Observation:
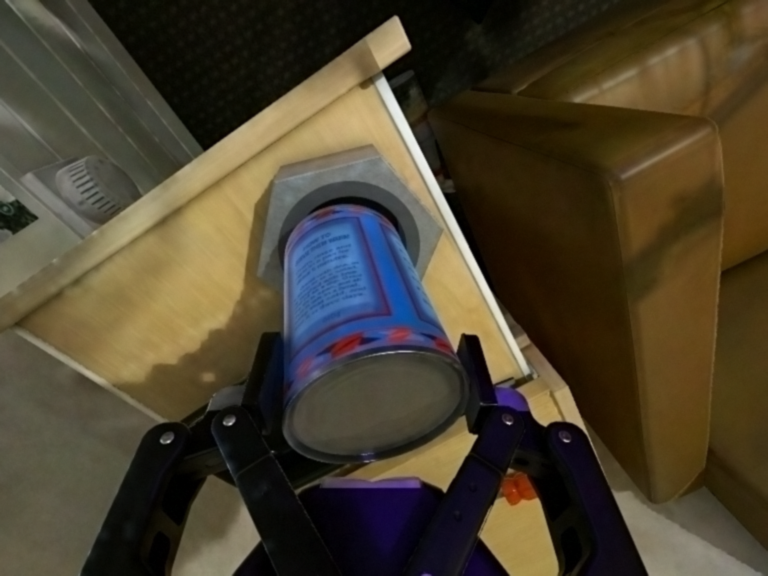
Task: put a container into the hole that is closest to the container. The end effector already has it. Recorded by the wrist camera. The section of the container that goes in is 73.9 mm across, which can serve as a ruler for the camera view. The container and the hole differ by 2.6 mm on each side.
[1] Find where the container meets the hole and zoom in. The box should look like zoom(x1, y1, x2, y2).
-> zoom(190, 80, 590, 480)
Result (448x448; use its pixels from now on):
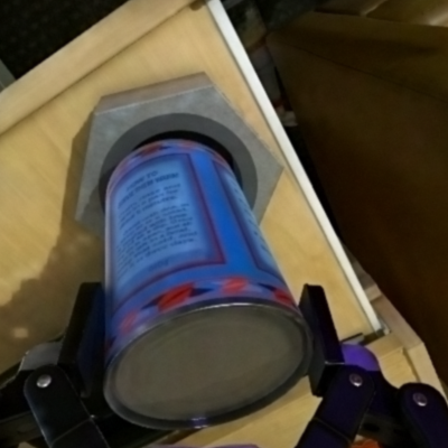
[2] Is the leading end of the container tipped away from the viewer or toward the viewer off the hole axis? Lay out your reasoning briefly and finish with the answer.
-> Leading end at [173, 198]
50 mm back along its center line: [186, 257]
If it were straight, that would be at [179, 246]
The difference has a component of 13.0 px away from the viewer
At about 1.78 px/mm, that's 13.0 / 1.78 = 7.3 mm
Its tail end leans asin(7.3 / 50) = 8° that way, so its leading end points toward the viewer
Final answer: Toward
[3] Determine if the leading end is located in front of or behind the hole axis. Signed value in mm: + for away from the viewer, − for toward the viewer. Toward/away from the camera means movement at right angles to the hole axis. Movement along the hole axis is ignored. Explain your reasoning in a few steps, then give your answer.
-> Leading end at [173, 198], hole at [180, 193]
Gap along the axis ≈ 21.5 mm
Pushed straight in, it lands at [171, 183]
Its miss has a component of 10.7 px toward the viewer
Scale that way ≈ 1.48 px/mm
Offset = 10.7 / 1.48 = 7.2 mm
Final answer: -7.2
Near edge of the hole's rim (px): [171, 130]
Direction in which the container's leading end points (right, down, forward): [-0.21, -0.62, 0.76]
